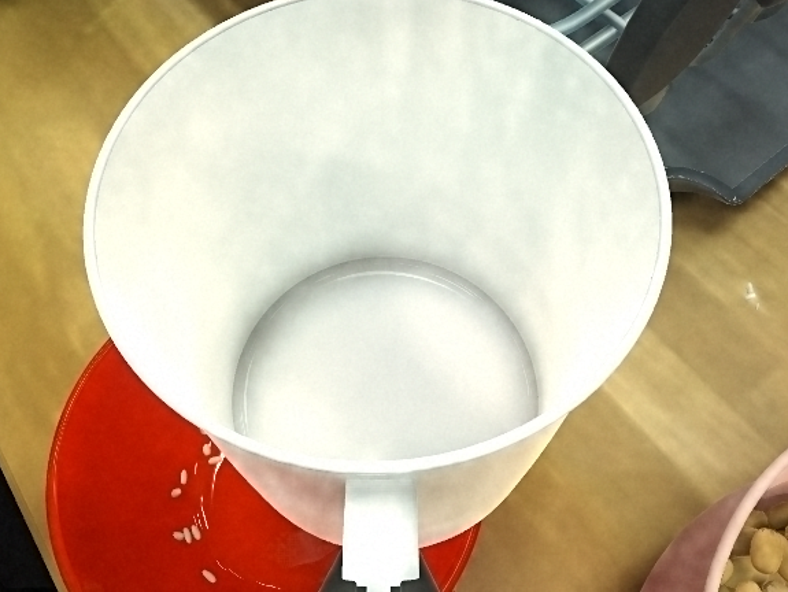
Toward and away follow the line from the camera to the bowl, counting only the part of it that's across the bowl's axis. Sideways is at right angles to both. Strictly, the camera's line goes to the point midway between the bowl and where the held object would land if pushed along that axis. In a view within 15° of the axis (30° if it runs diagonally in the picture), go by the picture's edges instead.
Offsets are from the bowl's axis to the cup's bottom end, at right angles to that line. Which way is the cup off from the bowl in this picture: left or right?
right

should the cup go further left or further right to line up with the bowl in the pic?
further left

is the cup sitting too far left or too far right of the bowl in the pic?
too far right
